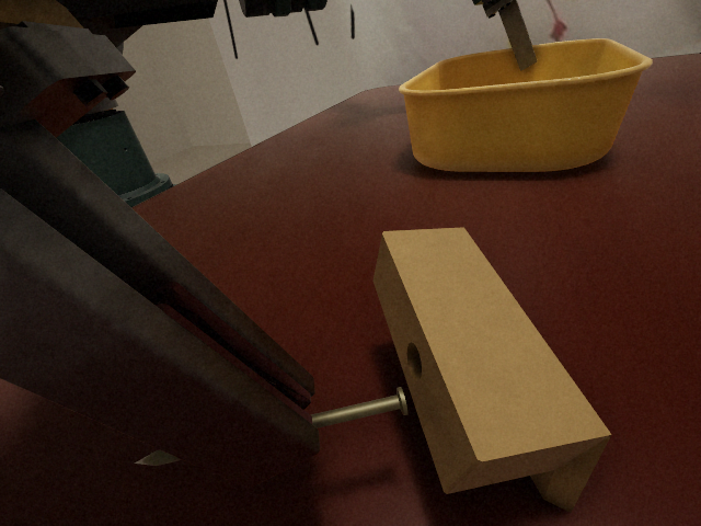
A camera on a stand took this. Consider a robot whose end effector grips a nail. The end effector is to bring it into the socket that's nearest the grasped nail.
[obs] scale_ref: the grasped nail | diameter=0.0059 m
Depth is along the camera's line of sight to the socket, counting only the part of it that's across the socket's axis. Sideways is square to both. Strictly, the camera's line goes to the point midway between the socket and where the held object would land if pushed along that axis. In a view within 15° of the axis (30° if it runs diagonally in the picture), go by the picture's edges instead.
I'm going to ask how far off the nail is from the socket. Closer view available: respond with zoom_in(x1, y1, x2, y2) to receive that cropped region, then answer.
zoom_in(290, 290, 490, 490)
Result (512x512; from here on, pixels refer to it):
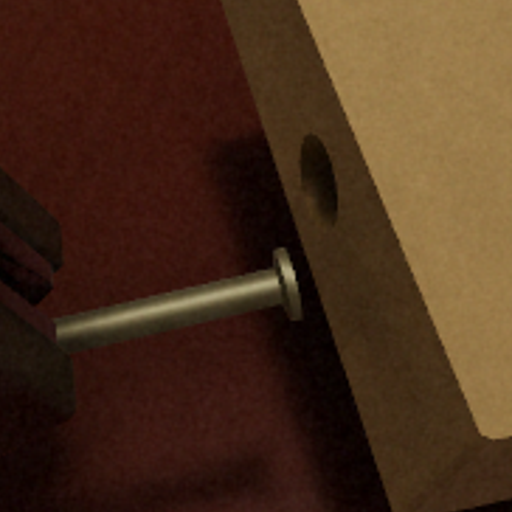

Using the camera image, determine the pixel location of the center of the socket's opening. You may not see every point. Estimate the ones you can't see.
[317, 182]

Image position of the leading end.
[292, 282]

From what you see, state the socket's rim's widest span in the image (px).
100 px

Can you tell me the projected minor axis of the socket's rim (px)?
34 px

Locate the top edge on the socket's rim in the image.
[308, 133]

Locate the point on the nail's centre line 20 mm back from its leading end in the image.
[67, 334]

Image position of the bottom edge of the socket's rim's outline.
[327, 233]

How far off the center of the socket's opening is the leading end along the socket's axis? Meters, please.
0.005 m

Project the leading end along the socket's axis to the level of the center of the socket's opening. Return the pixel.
[345, 274]

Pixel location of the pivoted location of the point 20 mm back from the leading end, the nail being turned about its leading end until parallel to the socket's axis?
[64, 318]

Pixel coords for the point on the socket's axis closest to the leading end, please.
[267, 188]

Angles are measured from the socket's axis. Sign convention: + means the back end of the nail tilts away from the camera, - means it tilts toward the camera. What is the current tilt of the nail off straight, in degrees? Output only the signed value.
+11

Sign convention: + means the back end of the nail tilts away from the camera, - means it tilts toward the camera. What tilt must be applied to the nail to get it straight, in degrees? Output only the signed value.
-11

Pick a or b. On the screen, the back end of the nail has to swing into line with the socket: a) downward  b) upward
b

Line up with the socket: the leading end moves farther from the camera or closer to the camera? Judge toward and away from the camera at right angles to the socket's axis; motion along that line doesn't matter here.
farther

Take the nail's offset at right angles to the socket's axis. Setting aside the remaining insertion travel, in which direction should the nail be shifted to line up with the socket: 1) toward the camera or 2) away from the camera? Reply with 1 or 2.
2

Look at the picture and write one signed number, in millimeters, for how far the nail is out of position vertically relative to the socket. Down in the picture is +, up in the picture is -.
+8 mm

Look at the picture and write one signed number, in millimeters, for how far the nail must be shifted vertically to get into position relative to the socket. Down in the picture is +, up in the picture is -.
-8 mm
